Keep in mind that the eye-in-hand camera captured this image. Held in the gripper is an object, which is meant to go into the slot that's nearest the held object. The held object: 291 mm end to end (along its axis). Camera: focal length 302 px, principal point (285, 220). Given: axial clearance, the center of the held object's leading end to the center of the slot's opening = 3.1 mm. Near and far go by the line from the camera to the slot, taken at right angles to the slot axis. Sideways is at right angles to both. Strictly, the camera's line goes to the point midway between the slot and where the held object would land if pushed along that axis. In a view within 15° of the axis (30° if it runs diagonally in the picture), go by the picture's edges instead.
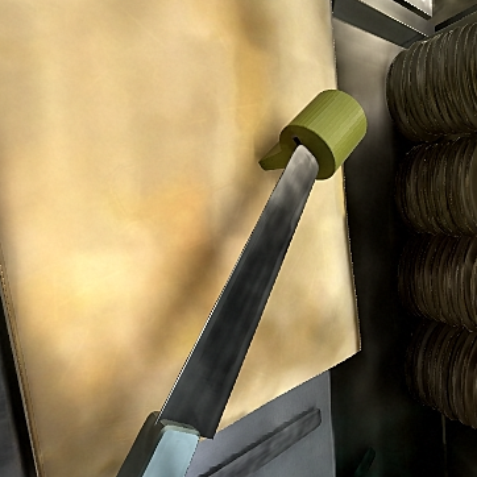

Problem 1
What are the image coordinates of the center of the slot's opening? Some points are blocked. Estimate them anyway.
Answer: (306, 154)
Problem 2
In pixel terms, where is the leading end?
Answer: (310, 153)
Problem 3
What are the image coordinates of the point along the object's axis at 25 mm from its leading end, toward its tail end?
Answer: (297, 181)
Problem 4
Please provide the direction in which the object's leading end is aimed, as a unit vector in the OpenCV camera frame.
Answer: [0.36, -0.83, 0.43]
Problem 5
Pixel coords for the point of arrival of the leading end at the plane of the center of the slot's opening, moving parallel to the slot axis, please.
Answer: (312, 150)
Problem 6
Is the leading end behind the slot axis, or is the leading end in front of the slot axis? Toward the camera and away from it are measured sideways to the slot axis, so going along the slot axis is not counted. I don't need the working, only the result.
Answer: In front
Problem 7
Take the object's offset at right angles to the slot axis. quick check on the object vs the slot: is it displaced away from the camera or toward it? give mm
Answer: toward the camera, 8.3 mm
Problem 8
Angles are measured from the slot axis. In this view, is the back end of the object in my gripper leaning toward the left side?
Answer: No
